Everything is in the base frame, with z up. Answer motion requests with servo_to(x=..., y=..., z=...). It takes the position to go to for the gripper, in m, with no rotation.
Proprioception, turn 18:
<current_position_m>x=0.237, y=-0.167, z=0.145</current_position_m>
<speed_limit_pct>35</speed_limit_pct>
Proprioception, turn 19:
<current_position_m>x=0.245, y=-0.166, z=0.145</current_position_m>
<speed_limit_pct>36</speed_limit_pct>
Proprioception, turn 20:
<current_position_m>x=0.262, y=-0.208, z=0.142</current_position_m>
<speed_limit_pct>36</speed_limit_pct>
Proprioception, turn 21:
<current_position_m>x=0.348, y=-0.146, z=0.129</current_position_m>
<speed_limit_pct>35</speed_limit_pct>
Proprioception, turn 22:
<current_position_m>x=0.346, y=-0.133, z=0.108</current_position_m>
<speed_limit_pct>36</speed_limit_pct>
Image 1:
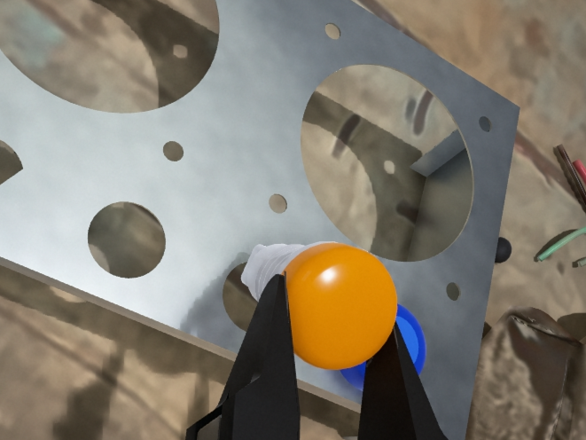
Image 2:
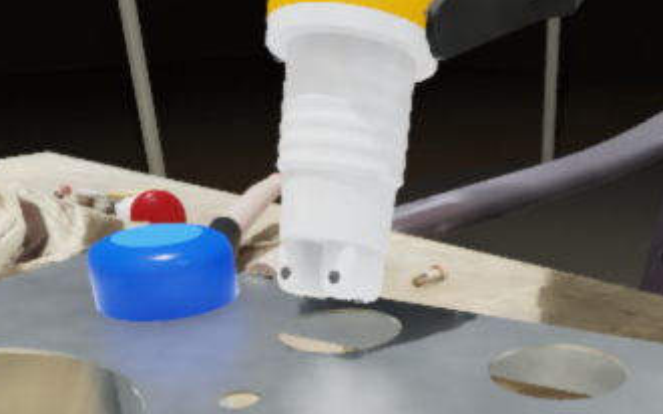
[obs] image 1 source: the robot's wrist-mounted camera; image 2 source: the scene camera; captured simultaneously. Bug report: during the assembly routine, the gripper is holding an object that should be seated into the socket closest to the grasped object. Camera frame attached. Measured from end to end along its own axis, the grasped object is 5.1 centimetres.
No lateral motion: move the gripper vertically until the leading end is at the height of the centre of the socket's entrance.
servo_to(x=0.346, y=-0.133, z=0.100)
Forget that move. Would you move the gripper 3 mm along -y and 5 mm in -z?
servo_to(x=0.346, y=-0.136, z=0.103)
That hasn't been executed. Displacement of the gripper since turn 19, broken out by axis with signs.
x=0.101, y=0.033, z=-0.037
